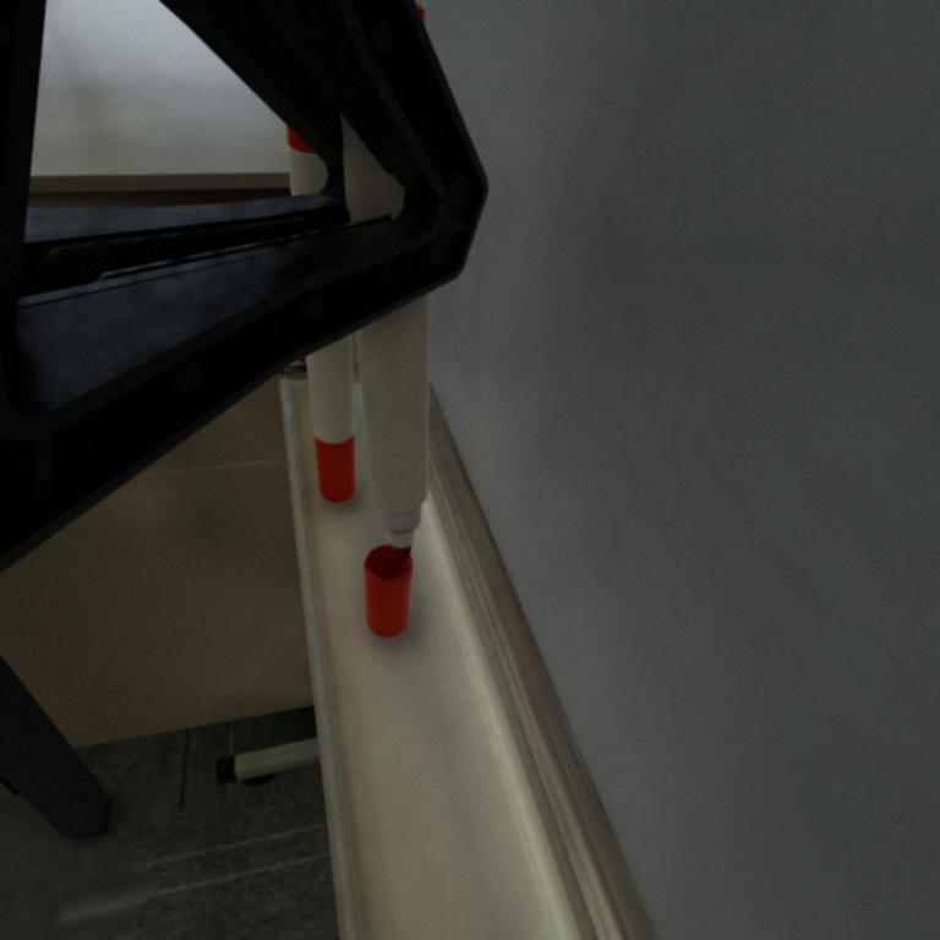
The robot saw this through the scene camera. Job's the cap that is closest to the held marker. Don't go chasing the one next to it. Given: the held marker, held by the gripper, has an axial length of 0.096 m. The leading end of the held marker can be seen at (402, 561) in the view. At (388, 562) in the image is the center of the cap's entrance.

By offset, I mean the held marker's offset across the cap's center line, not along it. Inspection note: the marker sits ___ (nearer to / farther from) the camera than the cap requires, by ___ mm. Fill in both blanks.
Nearer to, 3.1 mm
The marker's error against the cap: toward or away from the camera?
Toward
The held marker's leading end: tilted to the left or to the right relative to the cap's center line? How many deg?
1° right
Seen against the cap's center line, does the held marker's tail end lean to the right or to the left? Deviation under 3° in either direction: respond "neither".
neither
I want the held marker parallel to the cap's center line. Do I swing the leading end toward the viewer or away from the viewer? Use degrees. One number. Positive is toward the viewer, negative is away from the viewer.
0
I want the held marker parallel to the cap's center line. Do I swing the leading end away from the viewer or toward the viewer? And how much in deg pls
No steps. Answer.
0°
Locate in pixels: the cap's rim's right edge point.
(409, 561)
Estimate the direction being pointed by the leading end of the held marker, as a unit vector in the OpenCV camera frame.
[-0.04, 0.74, 0.67]
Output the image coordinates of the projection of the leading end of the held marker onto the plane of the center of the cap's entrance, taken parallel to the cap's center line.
(402, 573)
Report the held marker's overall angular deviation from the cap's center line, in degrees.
1
